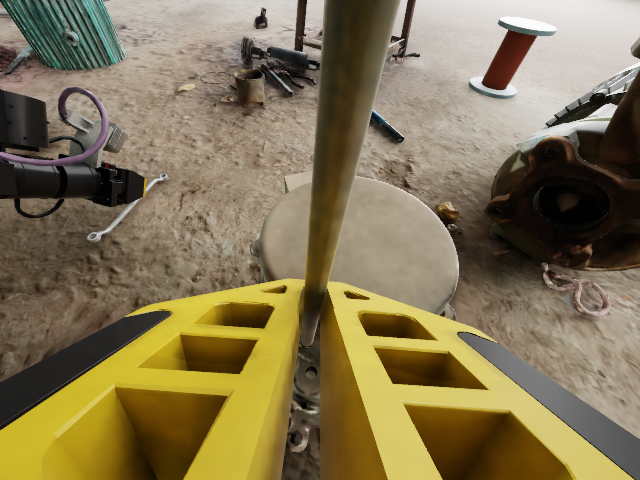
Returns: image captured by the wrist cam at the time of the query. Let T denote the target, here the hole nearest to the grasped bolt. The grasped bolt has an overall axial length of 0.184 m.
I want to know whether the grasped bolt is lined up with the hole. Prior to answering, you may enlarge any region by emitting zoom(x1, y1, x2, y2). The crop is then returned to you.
zoom(250, 310, 360, 420)
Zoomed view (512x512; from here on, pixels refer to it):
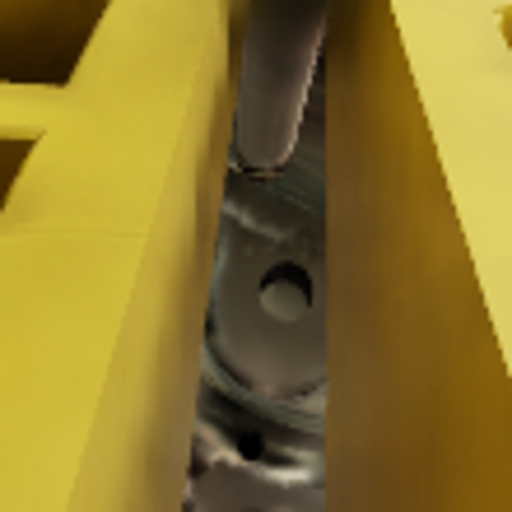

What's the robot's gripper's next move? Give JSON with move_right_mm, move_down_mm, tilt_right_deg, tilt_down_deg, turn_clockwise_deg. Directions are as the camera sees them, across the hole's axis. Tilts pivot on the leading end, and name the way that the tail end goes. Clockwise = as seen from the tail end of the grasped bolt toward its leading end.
{"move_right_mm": 3.4, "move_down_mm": 8.0, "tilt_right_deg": -1, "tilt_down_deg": -5, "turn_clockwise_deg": 0}
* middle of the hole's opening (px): [286, 291]
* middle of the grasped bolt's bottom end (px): [262, 156]
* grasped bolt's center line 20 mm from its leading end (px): [270, 107]
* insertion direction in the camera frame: [-0.07, 0.62, 0.78]
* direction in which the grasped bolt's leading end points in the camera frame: [-0.08, 0.55, 0.83]
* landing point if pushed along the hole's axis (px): [257, 212]
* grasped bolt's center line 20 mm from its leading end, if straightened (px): [268, 88]
